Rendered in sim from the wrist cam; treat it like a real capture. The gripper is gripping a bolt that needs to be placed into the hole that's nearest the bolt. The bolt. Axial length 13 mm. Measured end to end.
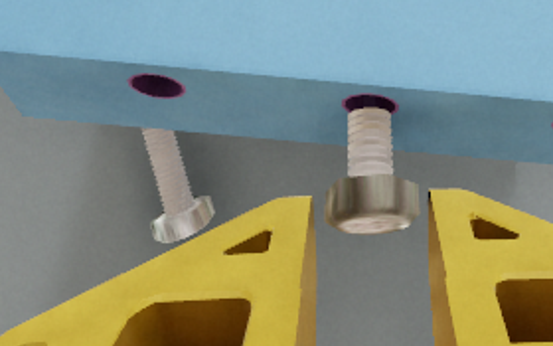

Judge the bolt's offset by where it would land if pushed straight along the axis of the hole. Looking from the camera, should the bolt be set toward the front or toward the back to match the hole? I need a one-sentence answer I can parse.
It should be set toward the front.
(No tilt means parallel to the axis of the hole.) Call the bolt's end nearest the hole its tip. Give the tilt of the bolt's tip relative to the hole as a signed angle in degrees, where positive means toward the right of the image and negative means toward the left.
-5.3°
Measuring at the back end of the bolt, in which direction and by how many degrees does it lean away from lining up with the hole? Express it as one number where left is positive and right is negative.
-5.3°
